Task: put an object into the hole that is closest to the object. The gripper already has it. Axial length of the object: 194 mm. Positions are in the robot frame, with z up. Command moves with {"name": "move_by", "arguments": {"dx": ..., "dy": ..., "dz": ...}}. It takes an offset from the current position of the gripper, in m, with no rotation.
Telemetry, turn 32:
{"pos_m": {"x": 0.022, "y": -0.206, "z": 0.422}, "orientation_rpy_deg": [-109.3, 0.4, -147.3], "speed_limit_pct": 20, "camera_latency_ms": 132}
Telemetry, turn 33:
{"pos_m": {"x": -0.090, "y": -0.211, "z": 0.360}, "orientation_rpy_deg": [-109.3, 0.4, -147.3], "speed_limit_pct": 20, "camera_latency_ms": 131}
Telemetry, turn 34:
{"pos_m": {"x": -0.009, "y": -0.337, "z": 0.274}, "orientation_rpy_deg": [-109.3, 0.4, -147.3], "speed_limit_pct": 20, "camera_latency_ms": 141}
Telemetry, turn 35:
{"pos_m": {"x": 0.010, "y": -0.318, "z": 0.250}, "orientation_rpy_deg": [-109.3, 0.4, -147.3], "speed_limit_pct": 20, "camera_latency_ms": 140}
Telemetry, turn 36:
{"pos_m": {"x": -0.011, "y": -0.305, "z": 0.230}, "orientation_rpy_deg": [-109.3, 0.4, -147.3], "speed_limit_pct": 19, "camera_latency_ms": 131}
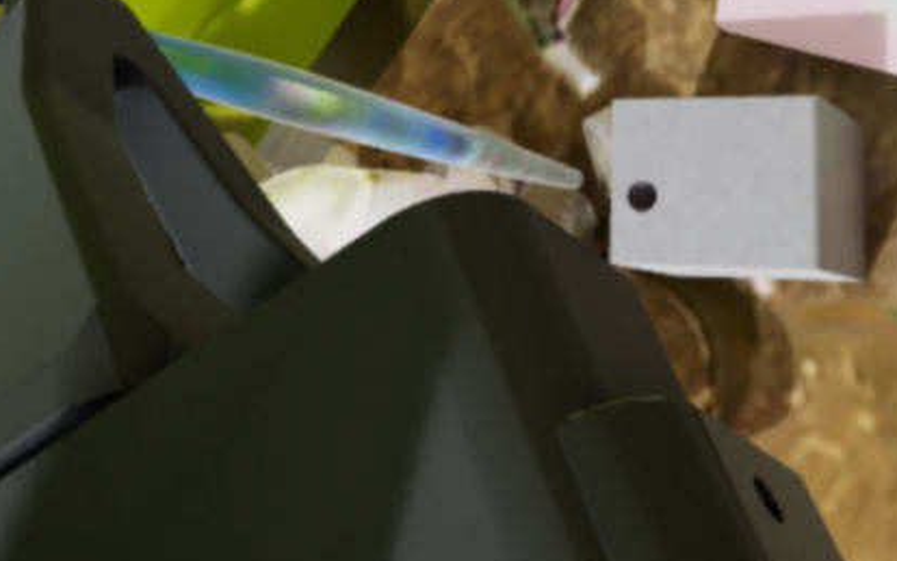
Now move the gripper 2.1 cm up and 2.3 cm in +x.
{"name": "move_by", "arguments": {"dx": 0.023, "dy": 0.000, "dz": 0.021}}
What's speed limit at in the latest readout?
19%
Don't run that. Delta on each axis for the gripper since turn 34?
{"x": -0.002, "y": 0.032, "z": -0.044}
